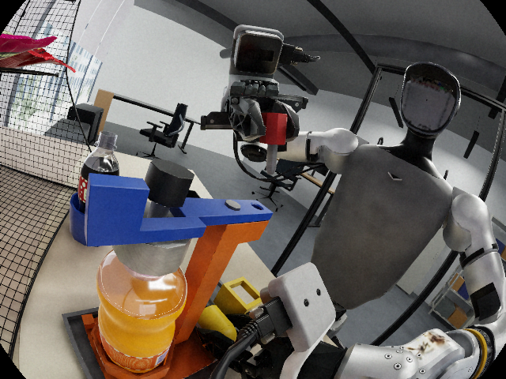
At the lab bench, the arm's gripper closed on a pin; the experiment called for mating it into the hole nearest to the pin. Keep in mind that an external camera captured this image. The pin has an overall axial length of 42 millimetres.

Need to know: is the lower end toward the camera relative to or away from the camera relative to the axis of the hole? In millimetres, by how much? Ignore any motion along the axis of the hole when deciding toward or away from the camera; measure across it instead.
Unclear from this view: somewhere between 2 mm toward and 8 mm away. I'd look again from closer, or from another side.
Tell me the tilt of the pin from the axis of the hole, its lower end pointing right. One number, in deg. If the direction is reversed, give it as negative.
21.6
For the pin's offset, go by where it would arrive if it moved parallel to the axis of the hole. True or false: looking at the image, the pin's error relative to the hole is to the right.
False
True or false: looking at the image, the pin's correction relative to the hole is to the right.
True
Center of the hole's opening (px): (257, 206)
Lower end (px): (270, 174)
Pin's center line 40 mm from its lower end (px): (274, 116)
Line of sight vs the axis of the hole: 71.6 degrees
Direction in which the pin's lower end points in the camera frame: [-0.05, 0.95, 0.30]
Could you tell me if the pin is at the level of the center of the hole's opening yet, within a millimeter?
No
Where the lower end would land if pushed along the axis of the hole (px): (255, 204)
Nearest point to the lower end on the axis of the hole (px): (272, 175)
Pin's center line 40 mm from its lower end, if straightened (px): (295, 122)
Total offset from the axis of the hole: 4 mm
